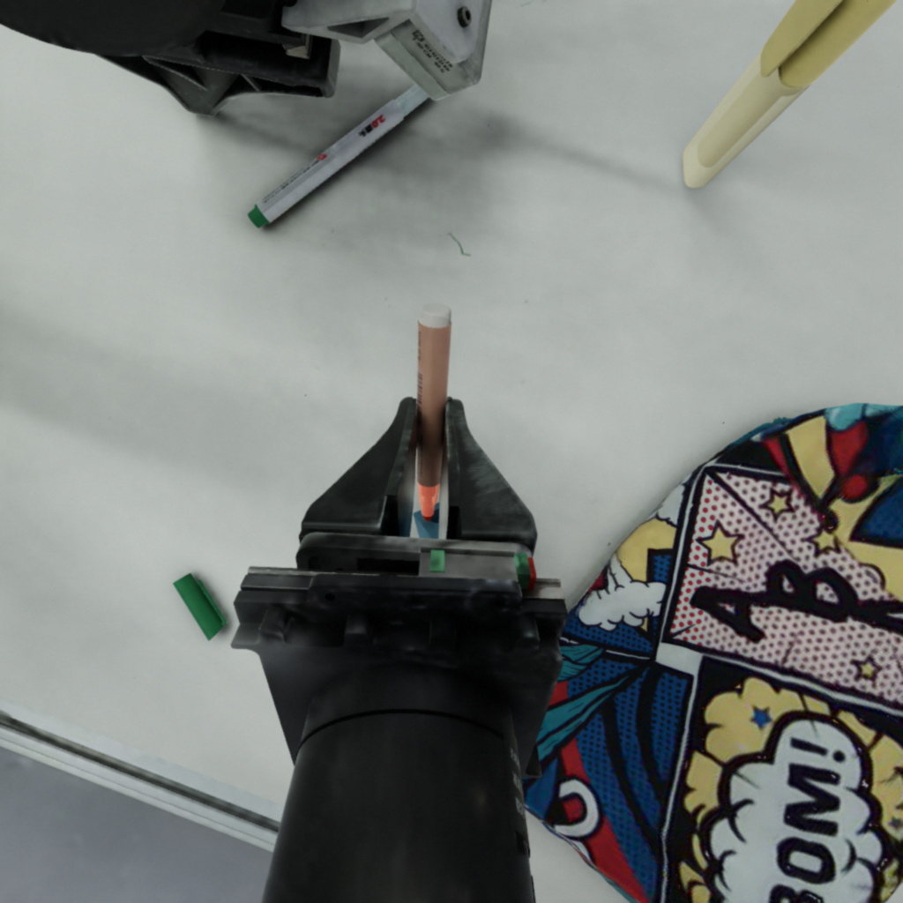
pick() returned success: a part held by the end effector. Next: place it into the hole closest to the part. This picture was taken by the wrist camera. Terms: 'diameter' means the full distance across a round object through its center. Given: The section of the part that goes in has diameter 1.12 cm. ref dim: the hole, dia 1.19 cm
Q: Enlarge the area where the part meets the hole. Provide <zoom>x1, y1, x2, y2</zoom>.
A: <zoom>360, 430, 490, 560</zoom>
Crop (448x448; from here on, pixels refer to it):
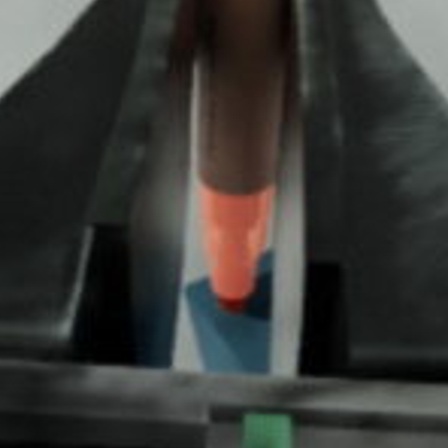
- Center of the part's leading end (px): (232, 312)
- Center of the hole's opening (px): (277, 293)
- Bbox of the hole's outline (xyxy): [237, 269, 317, 320]
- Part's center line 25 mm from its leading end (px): (237, 178)
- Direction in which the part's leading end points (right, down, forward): [-0.06, 0.80, 0.60]
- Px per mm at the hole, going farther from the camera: 4.1
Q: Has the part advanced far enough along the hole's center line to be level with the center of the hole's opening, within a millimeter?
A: Yes
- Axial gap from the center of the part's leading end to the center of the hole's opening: 0.6 mm
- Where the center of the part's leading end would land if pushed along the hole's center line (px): (233, 316)
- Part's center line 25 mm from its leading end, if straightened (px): (196, 164)
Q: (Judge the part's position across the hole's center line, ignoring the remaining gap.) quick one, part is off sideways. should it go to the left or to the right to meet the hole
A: to the right
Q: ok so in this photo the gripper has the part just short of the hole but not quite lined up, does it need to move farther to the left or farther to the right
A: farther to the right
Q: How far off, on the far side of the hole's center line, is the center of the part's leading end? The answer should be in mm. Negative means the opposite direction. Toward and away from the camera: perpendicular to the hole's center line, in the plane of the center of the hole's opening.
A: -2.7
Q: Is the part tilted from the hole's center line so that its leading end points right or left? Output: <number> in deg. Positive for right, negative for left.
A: -11
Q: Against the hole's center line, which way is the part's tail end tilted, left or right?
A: Right
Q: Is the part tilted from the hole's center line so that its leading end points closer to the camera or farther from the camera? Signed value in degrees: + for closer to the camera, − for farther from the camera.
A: -11
